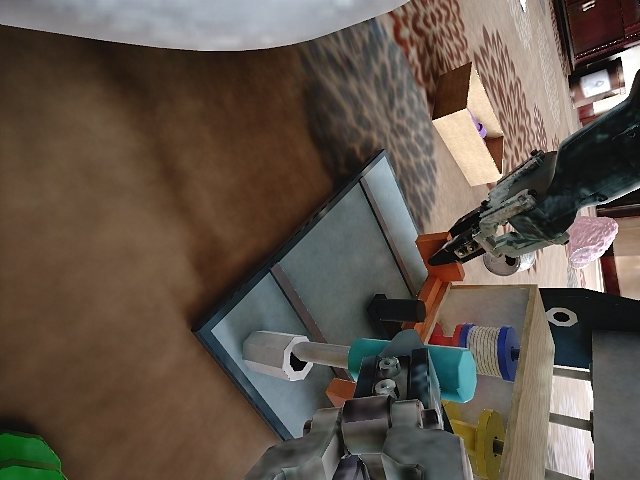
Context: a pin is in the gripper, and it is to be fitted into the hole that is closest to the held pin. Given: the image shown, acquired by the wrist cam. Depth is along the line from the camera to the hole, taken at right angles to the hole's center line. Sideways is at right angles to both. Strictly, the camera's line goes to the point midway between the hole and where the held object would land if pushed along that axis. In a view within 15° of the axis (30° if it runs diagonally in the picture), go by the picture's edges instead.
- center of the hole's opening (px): [299, 357]
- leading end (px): [295, 349]
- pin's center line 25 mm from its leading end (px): [332, 355]
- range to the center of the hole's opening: 18.6 cm
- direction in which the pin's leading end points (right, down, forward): [-0.73, 0.12, 0.67]
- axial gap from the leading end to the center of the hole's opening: 2.7 mm
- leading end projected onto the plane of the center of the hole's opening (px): [292, 349]
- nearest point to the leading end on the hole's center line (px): [302, 358]

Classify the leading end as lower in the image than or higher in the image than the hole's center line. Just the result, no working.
higher

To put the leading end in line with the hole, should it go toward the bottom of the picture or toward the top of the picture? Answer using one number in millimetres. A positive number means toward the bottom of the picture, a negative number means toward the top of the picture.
3.7

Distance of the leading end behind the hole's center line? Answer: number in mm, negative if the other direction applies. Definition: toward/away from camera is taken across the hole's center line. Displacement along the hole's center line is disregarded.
-6.3

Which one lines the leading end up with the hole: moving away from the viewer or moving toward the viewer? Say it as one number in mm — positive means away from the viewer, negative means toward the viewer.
6.3
